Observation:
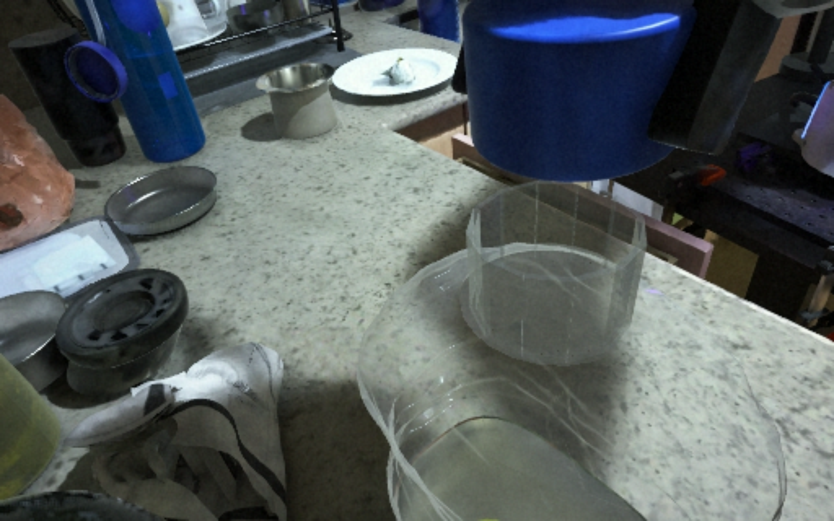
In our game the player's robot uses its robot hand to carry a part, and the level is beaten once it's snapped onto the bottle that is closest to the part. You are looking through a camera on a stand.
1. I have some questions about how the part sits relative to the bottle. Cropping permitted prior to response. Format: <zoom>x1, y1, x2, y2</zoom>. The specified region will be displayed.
<zoom>300, 0, 790, 490</zoom>
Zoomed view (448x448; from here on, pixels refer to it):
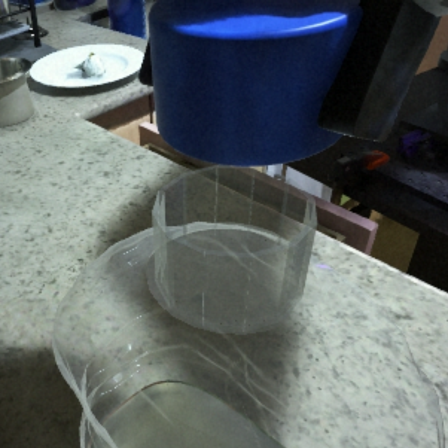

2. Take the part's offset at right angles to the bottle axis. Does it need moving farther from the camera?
No.

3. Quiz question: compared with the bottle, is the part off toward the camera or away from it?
Away from it

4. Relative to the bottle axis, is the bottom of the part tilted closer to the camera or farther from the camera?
Farther

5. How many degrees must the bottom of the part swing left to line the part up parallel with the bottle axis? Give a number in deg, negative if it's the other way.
2

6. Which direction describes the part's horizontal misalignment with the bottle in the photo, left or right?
Right

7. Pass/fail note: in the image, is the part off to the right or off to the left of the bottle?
Off to the right
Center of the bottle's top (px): [232, 205]
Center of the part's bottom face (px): [248, 119]
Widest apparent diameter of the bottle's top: 164 px
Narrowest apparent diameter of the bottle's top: 92 px
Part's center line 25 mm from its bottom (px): [254, 3]
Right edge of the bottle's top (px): [318, 209]
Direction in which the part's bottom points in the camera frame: [0.14, 0.76, 0.64]
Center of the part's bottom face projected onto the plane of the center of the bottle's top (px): [244, 174]
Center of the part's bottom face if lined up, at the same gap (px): [236, 148]
